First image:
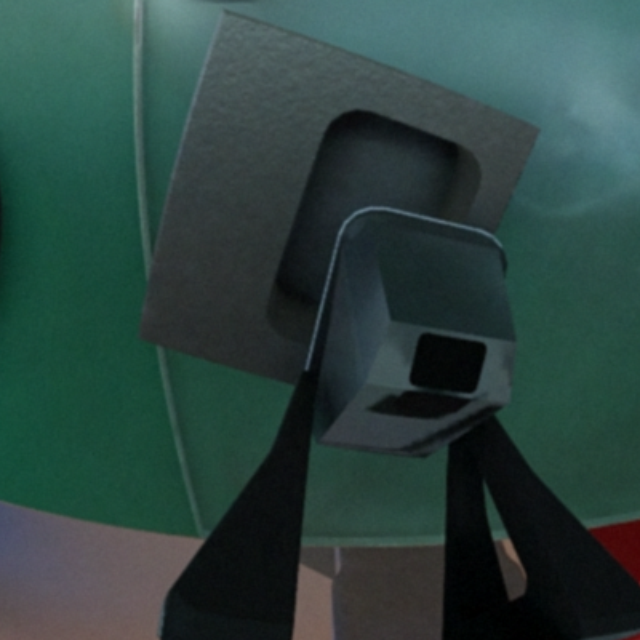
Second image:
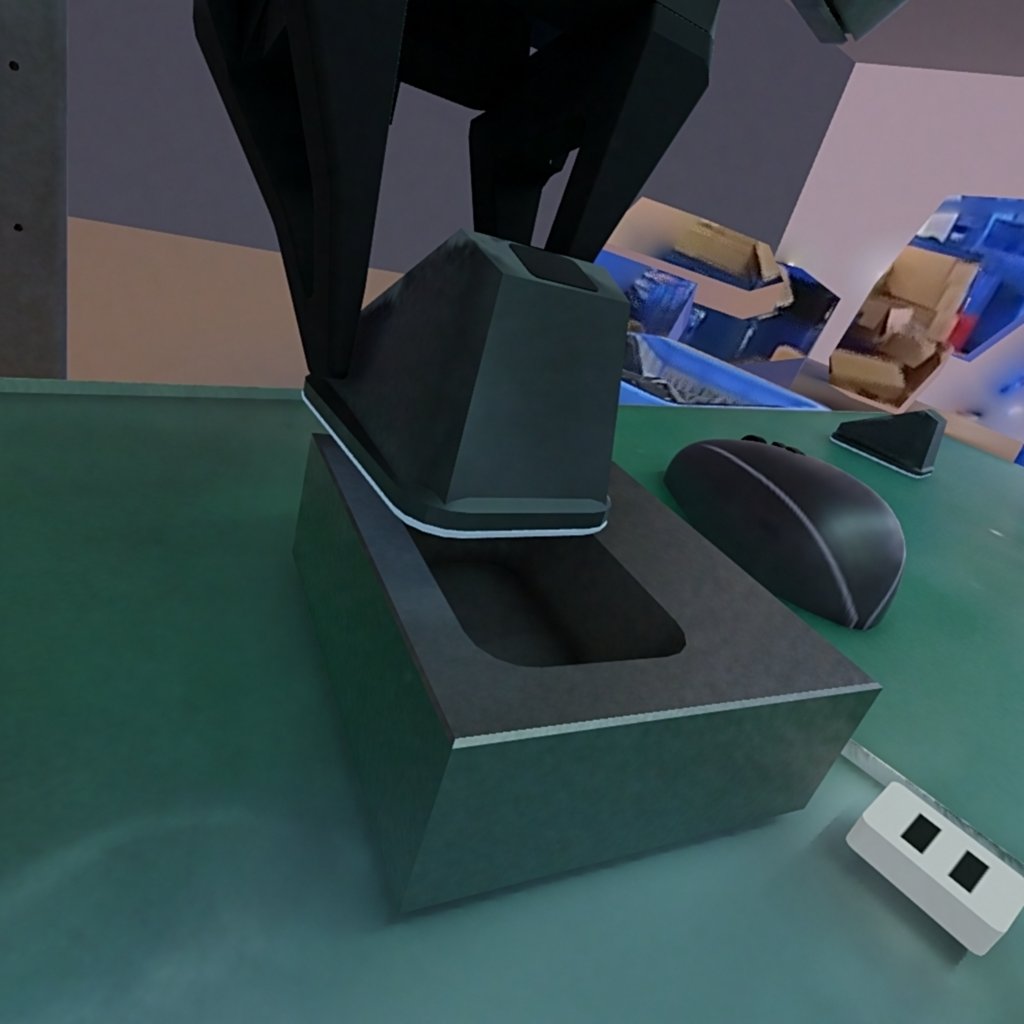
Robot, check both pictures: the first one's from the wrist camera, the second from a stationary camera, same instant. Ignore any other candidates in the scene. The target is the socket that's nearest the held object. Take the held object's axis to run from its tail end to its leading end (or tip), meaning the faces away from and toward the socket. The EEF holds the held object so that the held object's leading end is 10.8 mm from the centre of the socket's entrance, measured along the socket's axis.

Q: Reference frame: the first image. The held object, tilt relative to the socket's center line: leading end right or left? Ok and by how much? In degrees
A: right, 1°

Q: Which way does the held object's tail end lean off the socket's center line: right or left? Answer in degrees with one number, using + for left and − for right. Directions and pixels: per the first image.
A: 1

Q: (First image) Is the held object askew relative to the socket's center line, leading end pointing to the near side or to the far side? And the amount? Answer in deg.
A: near side, 1°

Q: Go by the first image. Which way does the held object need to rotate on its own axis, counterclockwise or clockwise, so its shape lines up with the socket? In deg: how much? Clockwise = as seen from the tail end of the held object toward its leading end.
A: clockwise, 6°

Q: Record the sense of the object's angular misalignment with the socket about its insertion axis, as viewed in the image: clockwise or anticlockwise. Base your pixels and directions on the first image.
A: anticlockwise

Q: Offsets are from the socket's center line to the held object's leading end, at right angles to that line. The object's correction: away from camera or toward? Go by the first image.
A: Toward the camera.

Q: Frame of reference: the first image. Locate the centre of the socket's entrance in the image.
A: (370, 247)

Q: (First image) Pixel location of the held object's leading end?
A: (396, 333)

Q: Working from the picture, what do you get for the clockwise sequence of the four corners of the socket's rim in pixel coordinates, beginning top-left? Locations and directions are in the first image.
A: (336, 98), (492, 157), (398, 369), (258, 331)

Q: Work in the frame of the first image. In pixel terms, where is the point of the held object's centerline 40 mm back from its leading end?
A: (415, 431)

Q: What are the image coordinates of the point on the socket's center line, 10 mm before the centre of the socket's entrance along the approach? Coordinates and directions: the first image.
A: (373, 262)

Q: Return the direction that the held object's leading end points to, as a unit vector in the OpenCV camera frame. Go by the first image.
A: [-0.12, -0.37, 0.92]

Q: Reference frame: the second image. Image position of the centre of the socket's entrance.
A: (518, 547)

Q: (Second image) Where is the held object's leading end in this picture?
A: (441, 457)

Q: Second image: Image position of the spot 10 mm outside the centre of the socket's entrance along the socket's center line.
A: (532, 504)

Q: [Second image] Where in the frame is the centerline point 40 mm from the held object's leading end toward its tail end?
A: (489, 261)

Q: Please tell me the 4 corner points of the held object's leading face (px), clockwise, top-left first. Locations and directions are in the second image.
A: (290, 389), (459, 406), (623, 537), (411, 544)

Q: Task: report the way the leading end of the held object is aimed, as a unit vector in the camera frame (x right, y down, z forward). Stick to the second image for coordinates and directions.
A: [-0.26, 0.88, 0.39]

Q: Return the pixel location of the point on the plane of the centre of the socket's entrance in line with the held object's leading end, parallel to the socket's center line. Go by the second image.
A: (430, 501)

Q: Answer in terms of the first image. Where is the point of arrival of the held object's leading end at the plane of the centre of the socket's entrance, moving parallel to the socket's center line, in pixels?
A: (391, 315)

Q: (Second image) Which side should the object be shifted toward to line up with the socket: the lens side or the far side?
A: the lens side

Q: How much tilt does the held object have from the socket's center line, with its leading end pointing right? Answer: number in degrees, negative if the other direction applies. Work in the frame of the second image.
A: 1
